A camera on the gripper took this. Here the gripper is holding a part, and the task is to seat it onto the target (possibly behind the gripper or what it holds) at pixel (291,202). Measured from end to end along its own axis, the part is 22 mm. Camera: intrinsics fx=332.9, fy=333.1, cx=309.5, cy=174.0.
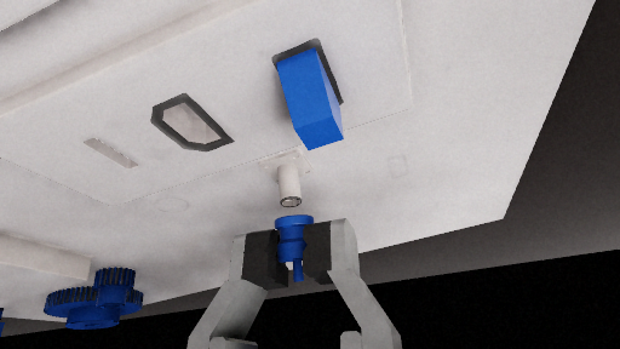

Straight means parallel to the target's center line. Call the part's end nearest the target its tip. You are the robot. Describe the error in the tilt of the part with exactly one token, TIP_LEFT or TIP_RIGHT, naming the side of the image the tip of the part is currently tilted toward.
TIP_RIGHT
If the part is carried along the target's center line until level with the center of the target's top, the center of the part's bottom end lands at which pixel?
(292, 202)
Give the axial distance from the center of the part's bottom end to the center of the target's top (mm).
6.5 mm
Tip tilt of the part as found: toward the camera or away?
As found, the tip is tilted 14° toward the camera.
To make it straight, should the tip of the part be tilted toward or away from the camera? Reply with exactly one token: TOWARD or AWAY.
AWAY
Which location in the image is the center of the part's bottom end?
(293, 218)
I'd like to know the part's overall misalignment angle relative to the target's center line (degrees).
14°
